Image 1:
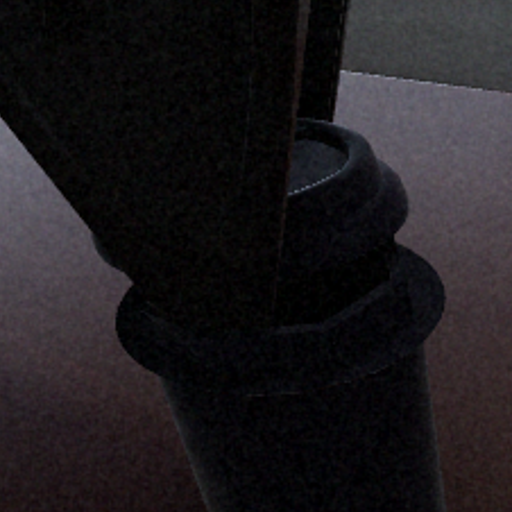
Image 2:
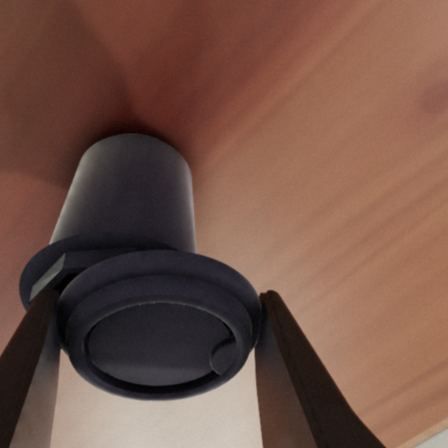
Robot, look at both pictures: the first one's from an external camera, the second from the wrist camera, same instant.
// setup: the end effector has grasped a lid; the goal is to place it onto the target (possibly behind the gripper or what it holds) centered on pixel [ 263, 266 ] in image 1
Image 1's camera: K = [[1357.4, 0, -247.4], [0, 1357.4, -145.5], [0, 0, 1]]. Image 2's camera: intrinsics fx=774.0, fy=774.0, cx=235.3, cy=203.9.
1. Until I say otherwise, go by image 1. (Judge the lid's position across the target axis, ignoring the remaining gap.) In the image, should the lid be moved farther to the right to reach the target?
Yes
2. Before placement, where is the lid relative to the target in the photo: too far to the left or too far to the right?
It's too far to the left.
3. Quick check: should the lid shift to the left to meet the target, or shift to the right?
It should shift to the right.
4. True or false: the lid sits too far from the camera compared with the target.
True
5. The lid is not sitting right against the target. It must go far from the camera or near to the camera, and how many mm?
Near to the camera, by 8.5 mm.
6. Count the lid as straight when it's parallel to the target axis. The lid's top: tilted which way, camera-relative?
Away from the camera.
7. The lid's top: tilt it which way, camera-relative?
Toward the camera.
